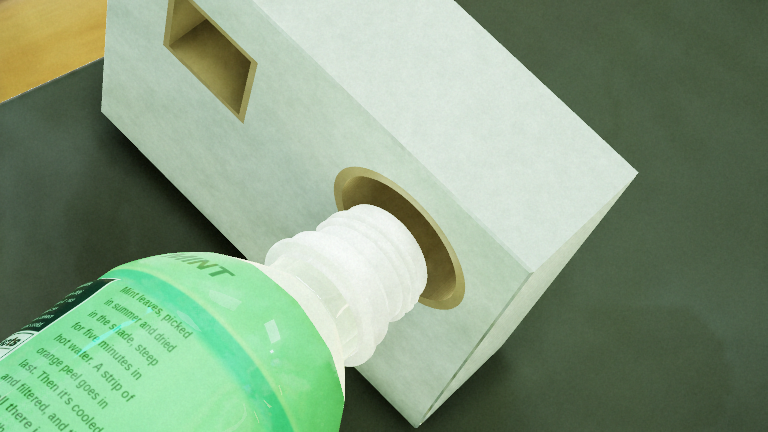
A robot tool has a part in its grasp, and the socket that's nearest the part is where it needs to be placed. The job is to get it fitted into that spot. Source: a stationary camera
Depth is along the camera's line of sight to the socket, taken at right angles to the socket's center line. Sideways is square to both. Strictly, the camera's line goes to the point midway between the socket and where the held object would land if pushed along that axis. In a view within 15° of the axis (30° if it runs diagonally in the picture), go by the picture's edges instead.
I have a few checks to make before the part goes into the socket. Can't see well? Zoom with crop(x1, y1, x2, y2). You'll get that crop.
crop(110, 22, 520, 432)
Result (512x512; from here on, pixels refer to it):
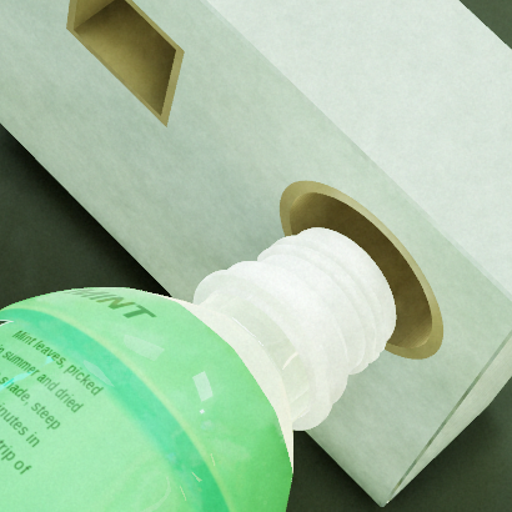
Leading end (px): [344, 286]
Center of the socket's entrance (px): [359, 271]
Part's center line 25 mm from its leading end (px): [251, 359]
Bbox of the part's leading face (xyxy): [292, 226, 397, 345]
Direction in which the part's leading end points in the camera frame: [0.65, -0.49, 0.58]
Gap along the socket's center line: 0.43 cm
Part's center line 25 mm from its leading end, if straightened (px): [247, 371]
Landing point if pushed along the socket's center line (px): [360, 272]

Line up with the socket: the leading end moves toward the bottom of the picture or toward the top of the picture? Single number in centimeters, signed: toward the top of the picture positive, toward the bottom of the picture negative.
+0.02

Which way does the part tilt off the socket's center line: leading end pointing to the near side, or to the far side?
Far side

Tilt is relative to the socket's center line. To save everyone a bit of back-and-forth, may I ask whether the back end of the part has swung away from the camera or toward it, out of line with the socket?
Toward

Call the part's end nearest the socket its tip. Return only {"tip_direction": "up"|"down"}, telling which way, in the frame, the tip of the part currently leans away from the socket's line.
{"tip_direction": "down"}

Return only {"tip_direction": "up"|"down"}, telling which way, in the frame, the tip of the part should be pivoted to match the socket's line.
{"tip_direction": "up"}
